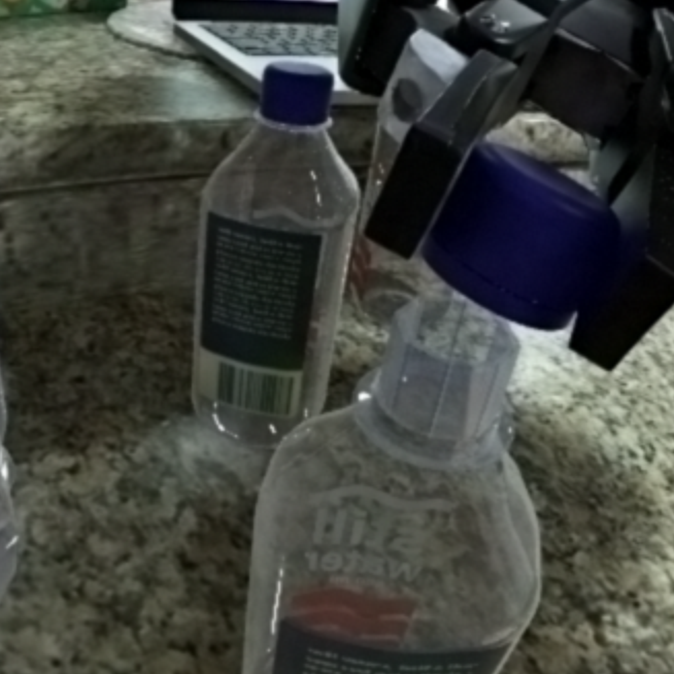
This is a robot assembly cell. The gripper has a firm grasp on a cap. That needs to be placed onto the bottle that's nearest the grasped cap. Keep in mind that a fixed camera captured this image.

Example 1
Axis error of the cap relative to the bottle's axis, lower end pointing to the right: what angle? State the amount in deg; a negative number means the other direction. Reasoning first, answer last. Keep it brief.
Lower end at [494, 281]
20 mm back along its center line: [550, 179]
If it were straight, that would be at [524, 173]
The difference has a component of 27.2 px to the right
At about 6.19 px/mm, that's 27.2 / 6.19 = 4.4 mm
Its top leans asin(4.4 / 20) = 13° that way, so its lower end points to the left
Final answer: -13
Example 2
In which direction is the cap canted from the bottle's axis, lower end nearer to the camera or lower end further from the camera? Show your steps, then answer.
If it were straight, the cap would be seen about 64° from end-on
It's seen about 73° from end-on
Its top leans 73 - 64 = 9° further from the camera, so its lower end points nearer to the camera
Final answer: Nearer
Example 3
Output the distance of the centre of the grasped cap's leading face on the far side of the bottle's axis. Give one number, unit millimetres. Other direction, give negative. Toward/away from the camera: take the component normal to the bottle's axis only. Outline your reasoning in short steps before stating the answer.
Lower end at [494, 281], bottle at [457, 329]
Gap along the axis ≈ 12.2 mm
Pushed straight on, it lands at [476, 340]
Its miss has a component of 5.4 px nearer to the camera
Scale that way ≈ 2.86 px/mm
Offset = 5.4 / 2.86 = 1.9 mm
Final answer: -1.9
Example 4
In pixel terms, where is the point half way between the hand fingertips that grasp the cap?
[516, 268]
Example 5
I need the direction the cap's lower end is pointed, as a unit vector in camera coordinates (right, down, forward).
[-0.41, 0.81, 0.42]
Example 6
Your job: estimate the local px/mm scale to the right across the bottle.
5.5
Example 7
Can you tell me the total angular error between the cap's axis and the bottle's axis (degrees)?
15 degrees
